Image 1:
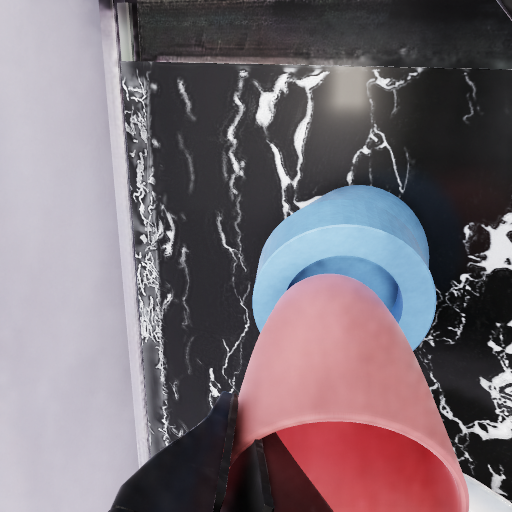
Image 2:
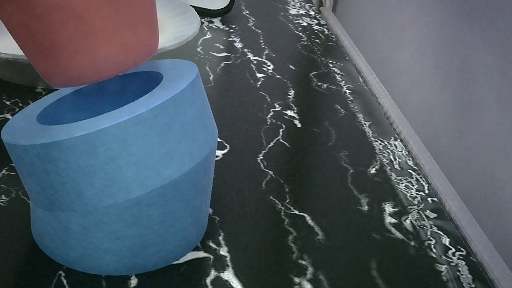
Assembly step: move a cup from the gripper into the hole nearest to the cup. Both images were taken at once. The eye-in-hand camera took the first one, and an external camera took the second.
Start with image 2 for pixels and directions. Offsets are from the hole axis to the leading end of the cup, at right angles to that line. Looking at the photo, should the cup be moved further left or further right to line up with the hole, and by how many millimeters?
Further left, 7 mm
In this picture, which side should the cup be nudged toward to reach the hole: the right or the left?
It should be nudged toward the left.
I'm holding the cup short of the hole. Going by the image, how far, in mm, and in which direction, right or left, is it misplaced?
7 mm, right
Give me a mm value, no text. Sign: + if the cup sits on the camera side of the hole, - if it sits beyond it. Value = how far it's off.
4
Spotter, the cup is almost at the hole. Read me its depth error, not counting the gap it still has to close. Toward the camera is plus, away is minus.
+4 mm
